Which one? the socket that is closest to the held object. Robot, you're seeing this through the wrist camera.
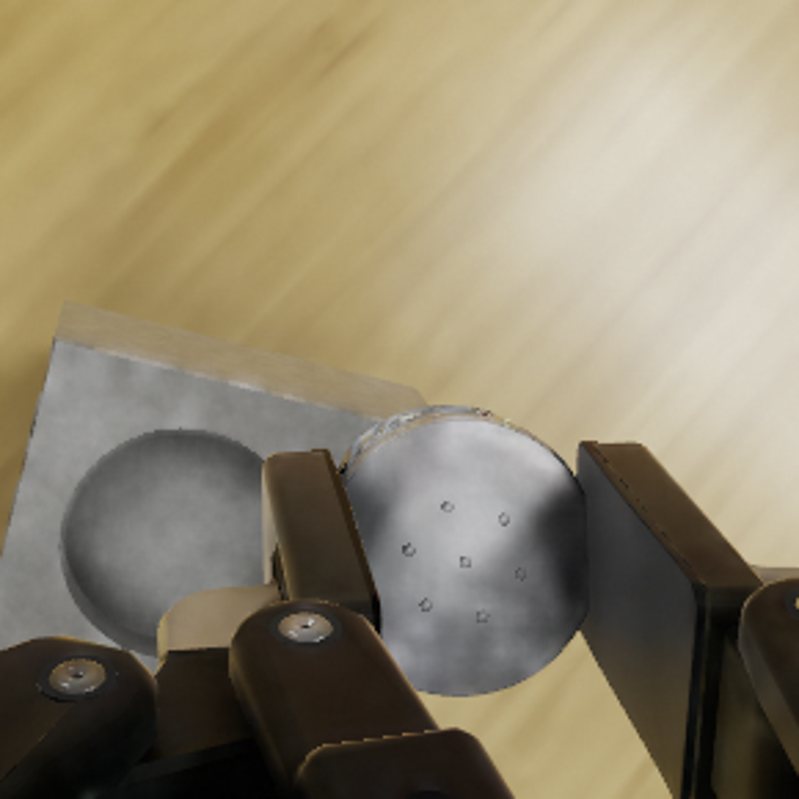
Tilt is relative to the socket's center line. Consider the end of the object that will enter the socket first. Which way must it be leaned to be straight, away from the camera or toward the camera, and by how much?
Toward the camera, 8°
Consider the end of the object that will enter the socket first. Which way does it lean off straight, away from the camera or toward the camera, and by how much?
Away from the camera, 8°
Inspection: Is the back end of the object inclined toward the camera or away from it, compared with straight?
The back end is inclined 8° toward the camera.
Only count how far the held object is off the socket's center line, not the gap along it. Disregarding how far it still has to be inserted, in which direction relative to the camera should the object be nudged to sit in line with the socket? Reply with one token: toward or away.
away
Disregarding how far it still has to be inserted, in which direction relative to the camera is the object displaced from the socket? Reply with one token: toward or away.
toward
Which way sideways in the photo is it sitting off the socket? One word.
right
